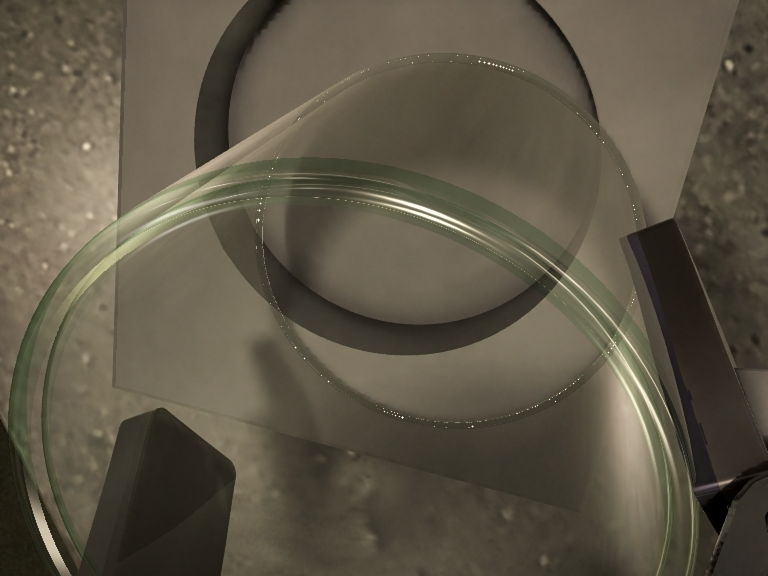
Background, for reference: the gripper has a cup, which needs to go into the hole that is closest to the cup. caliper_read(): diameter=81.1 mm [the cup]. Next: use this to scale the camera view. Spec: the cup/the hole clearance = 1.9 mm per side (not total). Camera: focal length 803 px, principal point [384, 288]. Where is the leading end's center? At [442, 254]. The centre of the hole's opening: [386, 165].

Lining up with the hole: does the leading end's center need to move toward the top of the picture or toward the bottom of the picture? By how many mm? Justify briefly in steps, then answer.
Leading end at [442, 254], hole at [386, 165]
Gap along the axis ≈ 0.7 mm
Pushed straight in, it lands at [442, 253]
Its miss has a component of 84.3 px toward the bottom of the picture
Scale that way ≈ 4.7 px/mm
Offset = 84.3 / 4.7 = 17.9 mm
So: Up, 17.9 mm
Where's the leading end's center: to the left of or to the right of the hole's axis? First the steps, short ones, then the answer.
Leading end at [442, 254], hole at [386, 165]
Gap along the axis ≈ 0.7 mm
Pushed straight in, it lands at [442, 253]
Its miss has a component of 57.8 px right
Scale that way ≈ 4.76 px/mm
Offset = 57.8 / 4.76 = 12.1 mm
So: Right
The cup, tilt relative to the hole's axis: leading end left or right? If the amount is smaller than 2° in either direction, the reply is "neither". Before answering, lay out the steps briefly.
Leading end at [442, 254]
50 mm back along its center line: [395, 358]
If it were straight, that would be at [388, 353]
The difference has a component of 6.7 px right
At about 6.48 px/mm, that's 6.7 / 6.48 = 1.0 mm
Its rear end leans asin(1.0 / 50) = 1° that way, so its leading end points left
So: neither
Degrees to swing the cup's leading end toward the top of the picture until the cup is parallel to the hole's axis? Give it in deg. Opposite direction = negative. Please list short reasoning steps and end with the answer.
Leading end at [442, 254]
50 mm back along its center line: [395, 358]
If it were straight, that would be at [388, 353]
The difference has a component of 4.5 px toward the bottom of the picture
At about 6.01 px/mm, that's 4.5 / 6.01 = 0.7 mm
Its rear end leans asin(0.7 / 50) = 1° that way, so its leading end points toward the top of the picture
So: -1
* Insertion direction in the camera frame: [0.23, -0.34, 0.91]
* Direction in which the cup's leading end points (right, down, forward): [0.21, -0.35, 0.91]
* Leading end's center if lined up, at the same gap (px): [385, 166]
